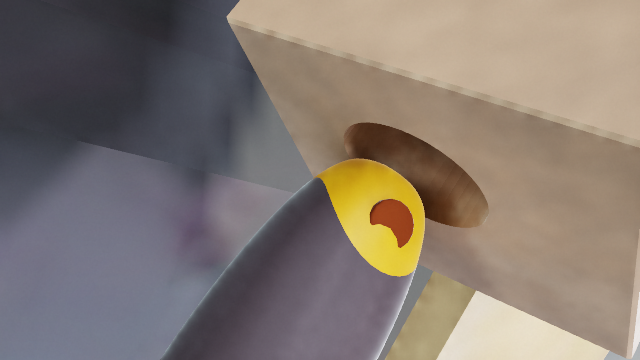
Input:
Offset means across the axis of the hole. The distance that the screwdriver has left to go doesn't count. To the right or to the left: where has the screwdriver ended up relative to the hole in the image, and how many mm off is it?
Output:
To the left, 3.4 mm

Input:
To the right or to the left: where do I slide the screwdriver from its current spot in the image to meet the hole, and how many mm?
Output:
To the right, 3.4 mm

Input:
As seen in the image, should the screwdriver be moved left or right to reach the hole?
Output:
Right

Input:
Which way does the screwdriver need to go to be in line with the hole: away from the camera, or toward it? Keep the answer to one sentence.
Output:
It needs to go toward the camera.
